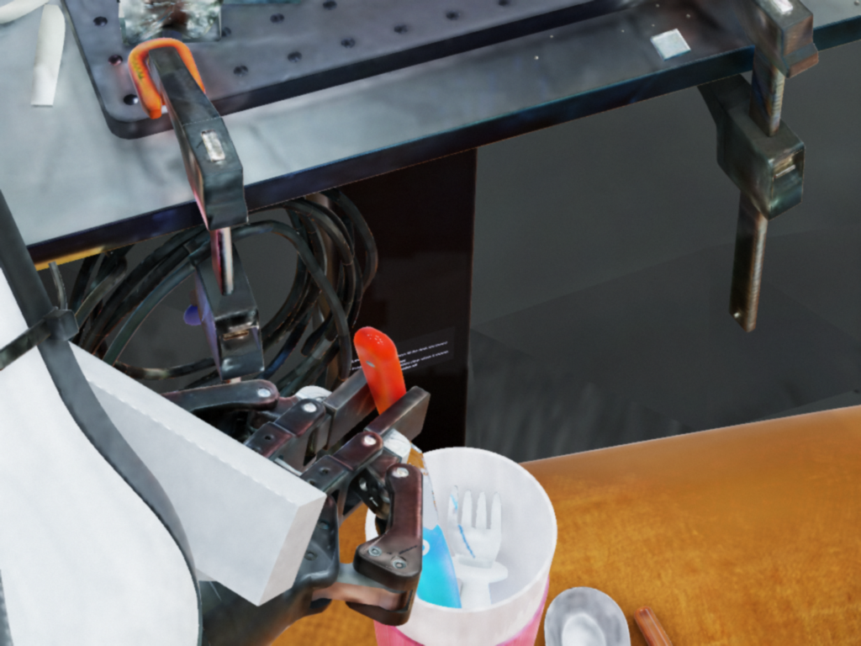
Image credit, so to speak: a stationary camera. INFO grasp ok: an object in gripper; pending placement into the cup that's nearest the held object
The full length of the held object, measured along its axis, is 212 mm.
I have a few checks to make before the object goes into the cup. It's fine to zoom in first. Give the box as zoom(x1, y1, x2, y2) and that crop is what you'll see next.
zoom(140, 146, 640, 646)
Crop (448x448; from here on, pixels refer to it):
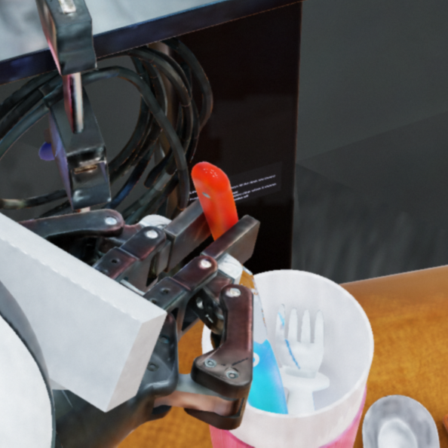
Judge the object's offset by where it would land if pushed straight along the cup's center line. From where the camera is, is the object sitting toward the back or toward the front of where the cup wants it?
front
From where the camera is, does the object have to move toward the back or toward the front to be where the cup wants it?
back
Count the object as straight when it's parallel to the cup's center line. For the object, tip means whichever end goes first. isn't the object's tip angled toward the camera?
no
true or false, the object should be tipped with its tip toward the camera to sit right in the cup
true
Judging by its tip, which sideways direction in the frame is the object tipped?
Right
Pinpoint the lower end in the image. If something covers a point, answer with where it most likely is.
(257, 342)
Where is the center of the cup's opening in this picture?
(287, 342)
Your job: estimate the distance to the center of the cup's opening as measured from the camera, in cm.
103.7 cm
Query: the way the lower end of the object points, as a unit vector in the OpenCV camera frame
[0.10, 0.42, 0.90]
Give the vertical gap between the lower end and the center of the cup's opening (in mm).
7.7 mm
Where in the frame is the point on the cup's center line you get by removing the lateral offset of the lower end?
(288, 334)
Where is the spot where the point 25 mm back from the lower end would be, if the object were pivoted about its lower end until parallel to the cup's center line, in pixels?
(257, 316)
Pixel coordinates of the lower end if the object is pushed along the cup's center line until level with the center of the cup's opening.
(257, 349)
